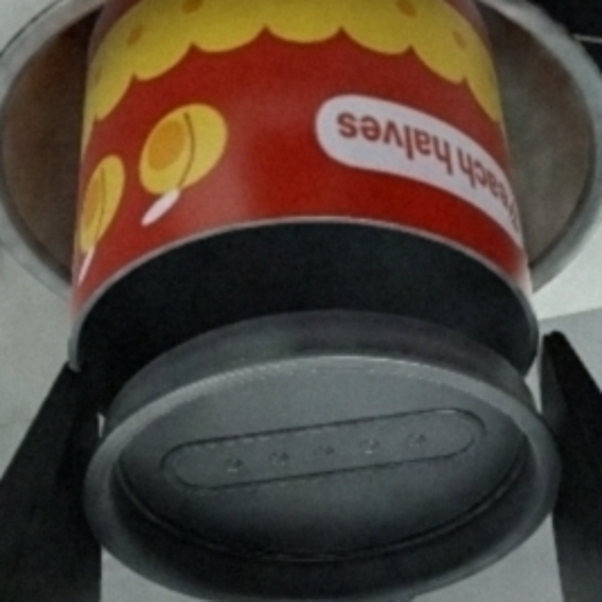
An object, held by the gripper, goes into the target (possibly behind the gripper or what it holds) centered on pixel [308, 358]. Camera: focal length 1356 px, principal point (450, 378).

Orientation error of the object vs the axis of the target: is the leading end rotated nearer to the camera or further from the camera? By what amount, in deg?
further, 5 degrees
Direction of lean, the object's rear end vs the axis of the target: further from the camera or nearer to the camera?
nearer
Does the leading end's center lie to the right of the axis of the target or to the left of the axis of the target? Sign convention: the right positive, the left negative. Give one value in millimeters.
1.3
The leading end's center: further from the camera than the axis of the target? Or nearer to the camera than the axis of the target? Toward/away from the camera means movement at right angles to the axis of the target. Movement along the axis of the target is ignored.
further
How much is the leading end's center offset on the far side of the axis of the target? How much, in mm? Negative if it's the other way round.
8.3
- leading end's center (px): (323, 443)
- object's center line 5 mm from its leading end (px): (325, 472)
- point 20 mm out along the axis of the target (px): (316, 485)
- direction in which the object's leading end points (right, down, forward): [-0.10, -0.80, 0.59]
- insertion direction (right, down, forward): [-0.11, -0.85, 0.52]
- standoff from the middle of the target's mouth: 9.0 mm
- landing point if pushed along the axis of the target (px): (319, 388)
